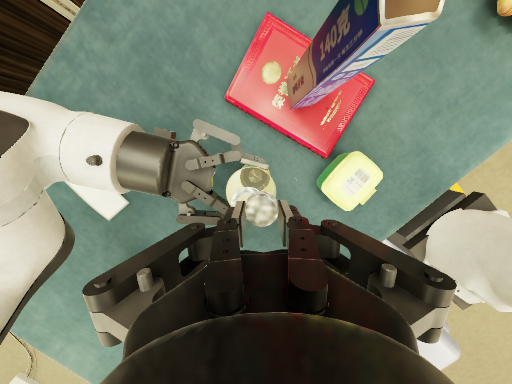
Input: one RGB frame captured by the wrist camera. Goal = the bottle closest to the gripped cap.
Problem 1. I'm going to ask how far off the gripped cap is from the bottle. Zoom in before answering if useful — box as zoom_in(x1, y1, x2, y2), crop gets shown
zoom_in(220, 160, 320, 260)
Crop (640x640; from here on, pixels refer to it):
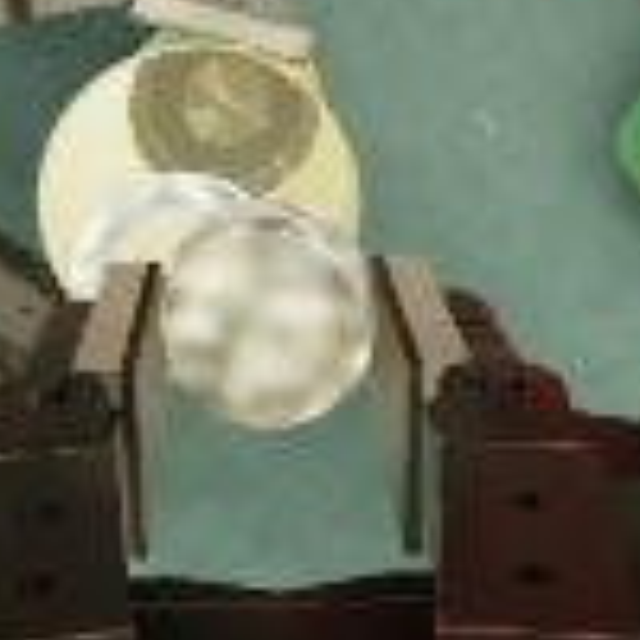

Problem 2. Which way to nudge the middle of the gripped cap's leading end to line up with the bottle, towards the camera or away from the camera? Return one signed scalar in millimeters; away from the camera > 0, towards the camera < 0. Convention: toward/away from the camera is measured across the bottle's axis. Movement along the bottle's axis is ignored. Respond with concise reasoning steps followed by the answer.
Leading end at (266, 300), bottle at (173, 298)
Gap along the axis ≈ 8.7 mm
Pushed straight on, it lands at (266, 282)
Its miss has a component of 26.1 px towards the camera
Scale that way ≈ 6.79 px/mm
Offset = 26.1 / 6.79 = 3.8 mm
Answer: 3.8

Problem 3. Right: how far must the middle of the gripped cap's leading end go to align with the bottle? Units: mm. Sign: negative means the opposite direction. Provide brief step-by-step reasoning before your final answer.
Leading end at (266, 300), bottle at (173, 298)
Gap along the axis ≈ 8.7 mm
Pushed straight on, it lands at (266, 282)
Its miss has a component of 90.7 px right
Scale that way ≈ 7.07 px/mm
Offset = 90.7 / 7.07 = 12.8 mm
Answer: -12.8

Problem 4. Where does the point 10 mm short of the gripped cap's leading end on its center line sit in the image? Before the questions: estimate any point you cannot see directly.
(267, 321)

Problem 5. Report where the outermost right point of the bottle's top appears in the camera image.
(261, 307)

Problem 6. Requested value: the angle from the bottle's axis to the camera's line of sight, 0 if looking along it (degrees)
17 deg

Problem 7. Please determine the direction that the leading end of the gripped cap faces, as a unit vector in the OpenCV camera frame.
[0.02, -0.19, 0.98]

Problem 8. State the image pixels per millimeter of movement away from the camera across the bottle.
6.8

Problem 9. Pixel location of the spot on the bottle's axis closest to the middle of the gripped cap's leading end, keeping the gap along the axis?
(169, 317)
